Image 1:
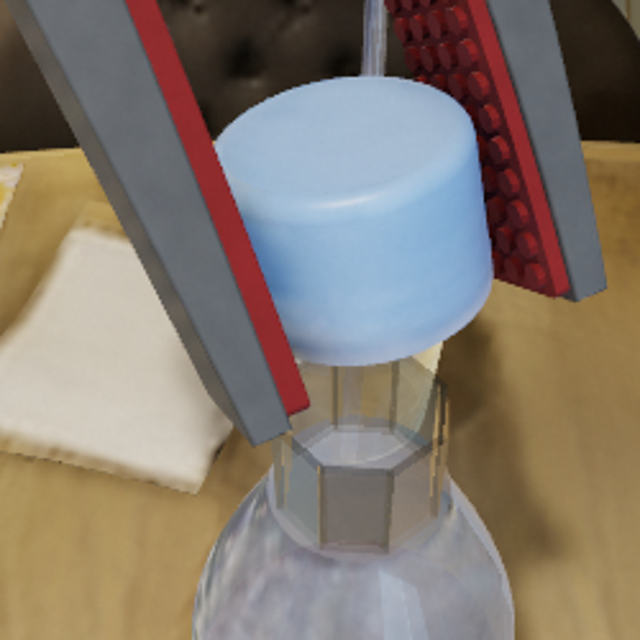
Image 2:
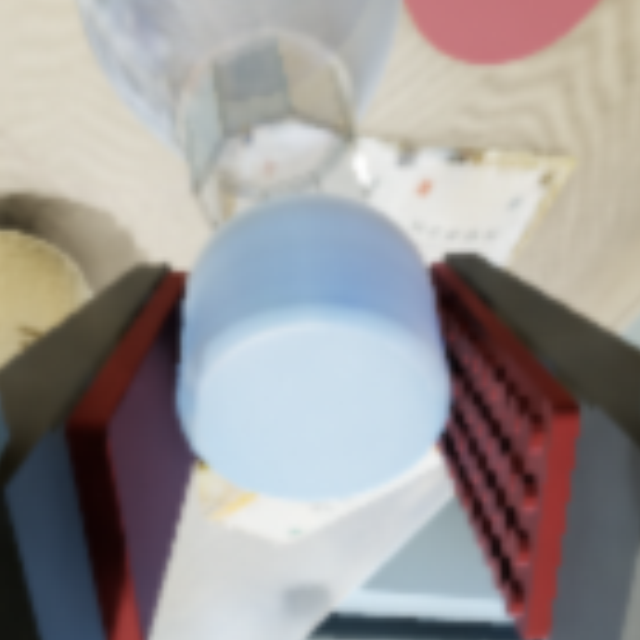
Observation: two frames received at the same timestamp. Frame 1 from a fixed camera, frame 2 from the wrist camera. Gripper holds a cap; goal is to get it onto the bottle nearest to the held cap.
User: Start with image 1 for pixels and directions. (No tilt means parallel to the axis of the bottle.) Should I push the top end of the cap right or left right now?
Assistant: Right
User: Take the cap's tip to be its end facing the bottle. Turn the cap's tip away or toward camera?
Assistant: away
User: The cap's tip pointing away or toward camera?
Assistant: toward
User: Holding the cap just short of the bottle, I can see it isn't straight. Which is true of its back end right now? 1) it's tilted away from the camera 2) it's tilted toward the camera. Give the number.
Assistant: 1
